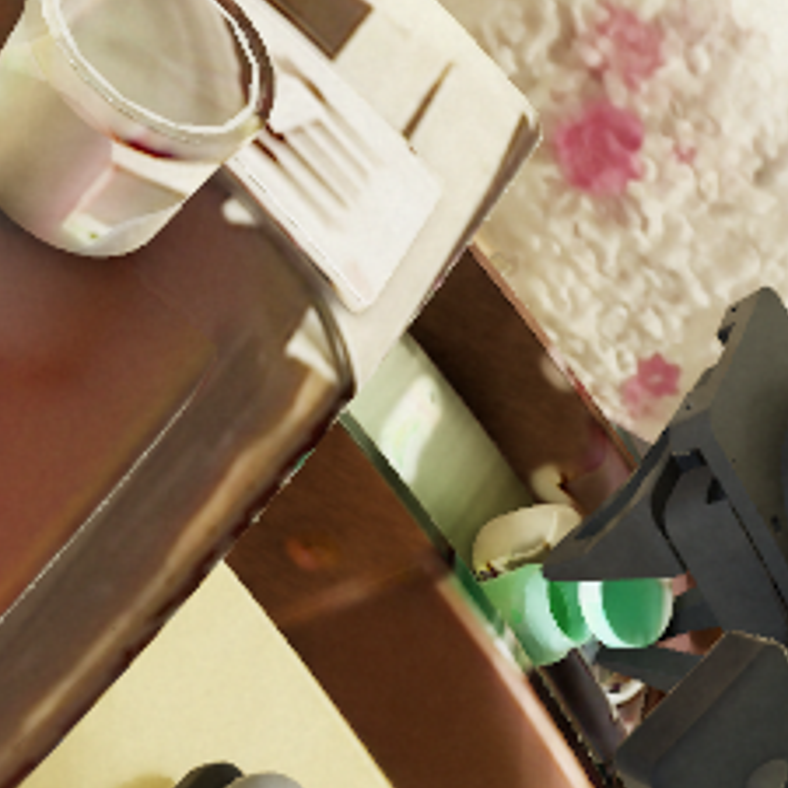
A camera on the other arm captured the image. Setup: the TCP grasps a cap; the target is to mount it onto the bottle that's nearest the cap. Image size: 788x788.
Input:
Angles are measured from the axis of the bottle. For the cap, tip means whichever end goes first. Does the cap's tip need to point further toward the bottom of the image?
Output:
Yes
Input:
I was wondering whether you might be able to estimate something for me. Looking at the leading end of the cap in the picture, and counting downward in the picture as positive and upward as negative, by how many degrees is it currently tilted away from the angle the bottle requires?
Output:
-8°
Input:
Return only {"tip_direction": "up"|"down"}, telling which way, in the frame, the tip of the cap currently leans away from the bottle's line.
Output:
{"tip_direction": "up"}
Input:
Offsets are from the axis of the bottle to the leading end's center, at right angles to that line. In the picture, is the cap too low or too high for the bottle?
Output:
It's too low in the picture.
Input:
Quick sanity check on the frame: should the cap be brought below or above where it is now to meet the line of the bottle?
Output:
Above
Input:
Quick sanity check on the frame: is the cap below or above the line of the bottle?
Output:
Below
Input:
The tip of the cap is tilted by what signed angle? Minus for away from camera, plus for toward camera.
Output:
-15°
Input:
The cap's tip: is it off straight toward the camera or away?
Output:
Away, by 15°.
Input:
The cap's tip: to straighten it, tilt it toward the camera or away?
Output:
Toward, by 15°.
